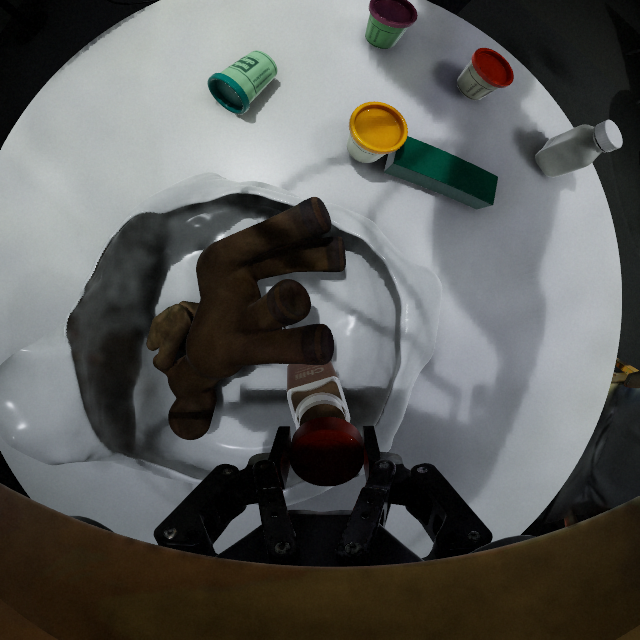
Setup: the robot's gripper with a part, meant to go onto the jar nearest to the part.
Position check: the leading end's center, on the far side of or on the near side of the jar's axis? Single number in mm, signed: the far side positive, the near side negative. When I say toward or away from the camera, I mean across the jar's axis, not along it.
0

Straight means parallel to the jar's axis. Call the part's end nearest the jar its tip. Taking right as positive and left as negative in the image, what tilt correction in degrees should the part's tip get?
-8°

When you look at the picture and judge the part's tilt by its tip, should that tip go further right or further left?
The tip should go further left.

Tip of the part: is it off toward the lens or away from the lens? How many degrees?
Toward the lens, 3°
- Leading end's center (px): (327, 446)
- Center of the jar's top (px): (323, 424)
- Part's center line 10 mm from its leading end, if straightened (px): (329, 454)
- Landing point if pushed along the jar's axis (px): (322, 424)
